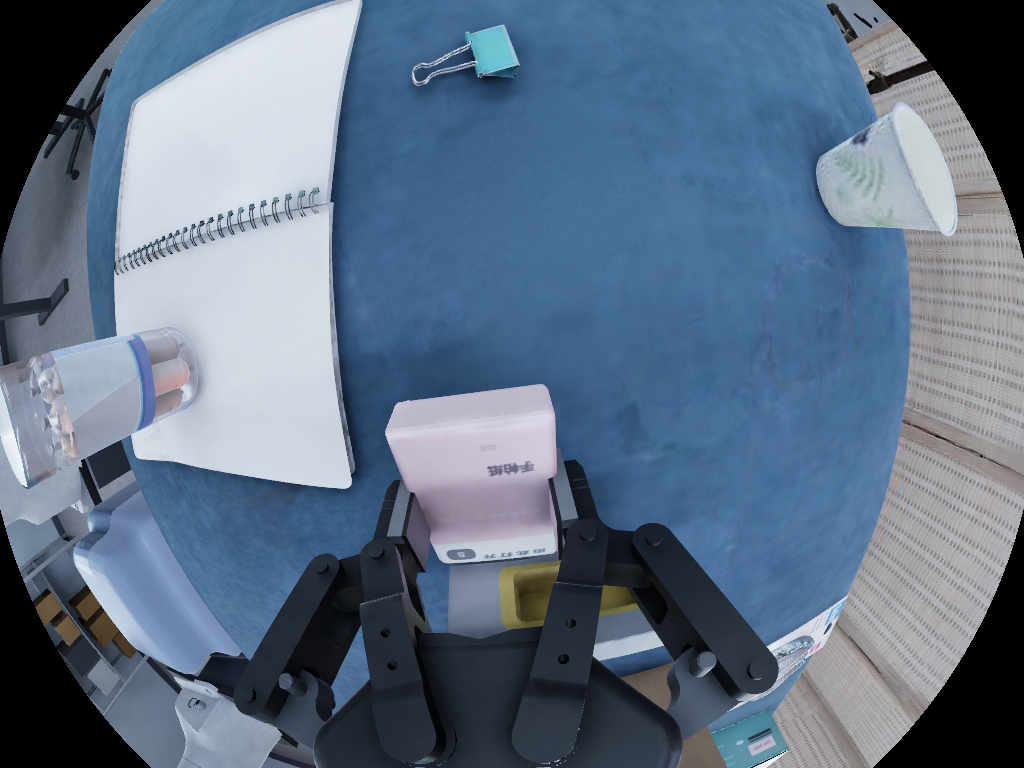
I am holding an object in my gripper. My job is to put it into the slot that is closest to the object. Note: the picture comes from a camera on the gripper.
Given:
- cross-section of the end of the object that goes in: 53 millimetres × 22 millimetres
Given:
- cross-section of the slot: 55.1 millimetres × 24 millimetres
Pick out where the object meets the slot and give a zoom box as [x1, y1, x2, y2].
[330, 300, 770, 740]
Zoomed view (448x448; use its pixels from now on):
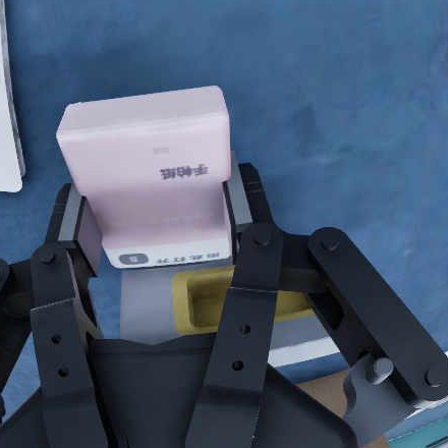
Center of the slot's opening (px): [256, 292]
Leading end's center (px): [171, 247]
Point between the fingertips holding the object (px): [157, 185]
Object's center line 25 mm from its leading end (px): [162, 211]
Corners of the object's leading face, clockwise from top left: [117, 234], [226, 222], [232, 258], [114, 270]
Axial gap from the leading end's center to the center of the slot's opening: 1.2 mm
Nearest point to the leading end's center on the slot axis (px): [256, 291]
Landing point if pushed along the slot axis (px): [172, 248]
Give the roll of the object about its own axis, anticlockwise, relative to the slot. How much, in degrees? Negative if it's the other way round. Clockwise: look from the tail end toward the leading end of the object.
0
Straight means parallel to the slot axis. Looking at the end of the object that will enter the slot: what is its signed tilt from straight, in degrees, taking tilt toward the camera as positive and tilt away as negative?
5°
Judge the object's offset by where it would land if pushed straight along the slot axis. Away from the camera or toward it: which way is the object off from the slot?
away
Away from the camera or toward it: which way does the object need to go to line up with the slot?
toward
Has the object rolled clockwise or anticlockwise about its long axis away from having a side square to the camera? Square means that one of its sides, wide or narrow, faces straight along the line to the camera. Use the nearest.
Clockwise
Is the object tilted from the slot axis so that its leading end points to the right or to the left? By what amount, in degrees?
0°
